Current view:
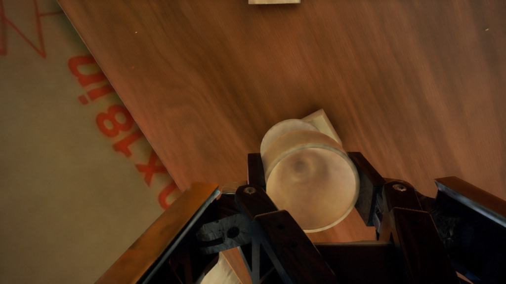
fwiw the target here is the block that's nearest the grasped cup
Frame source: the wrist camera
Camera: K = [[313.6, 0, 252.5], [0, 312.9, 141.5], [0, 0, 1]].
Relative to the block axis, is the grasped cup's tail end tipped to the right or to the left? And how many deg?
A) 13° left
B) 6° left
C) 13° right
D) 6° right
C

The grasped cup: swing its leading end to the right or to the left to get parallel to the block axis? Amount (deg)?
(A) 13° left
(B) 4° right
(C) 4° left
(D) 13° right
D

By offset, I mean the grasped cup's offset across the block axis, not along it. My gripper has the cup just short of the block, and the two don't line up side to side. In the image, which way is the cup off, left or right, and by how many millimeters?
Left, 12.3 mm

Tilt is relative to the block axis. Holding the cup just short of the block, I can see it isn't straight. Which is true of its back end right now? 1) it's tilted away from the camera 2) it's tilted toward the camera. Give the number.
2

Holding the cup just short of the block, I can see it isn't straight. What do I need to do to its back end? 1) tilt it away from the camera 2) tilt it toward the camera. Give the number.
1
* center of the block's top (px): (312, 143)
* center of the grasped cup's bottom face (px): (292, 149)
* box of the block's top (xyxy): [282, 114, 343, 169]
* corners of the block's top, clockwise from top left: (282, 134), (322, 114), (343, 151), (304, 169)
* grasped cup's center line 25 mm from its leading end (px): (299, 164)
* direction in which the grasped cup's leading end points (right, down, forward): [-0.03, -0.31, 0.95]
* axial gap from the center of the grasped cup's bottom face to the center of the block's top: 10.3 mm
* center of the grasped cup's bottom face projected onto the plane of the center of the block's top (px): (293, 143)
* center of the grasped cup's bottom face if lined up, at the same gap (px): (312, 149)
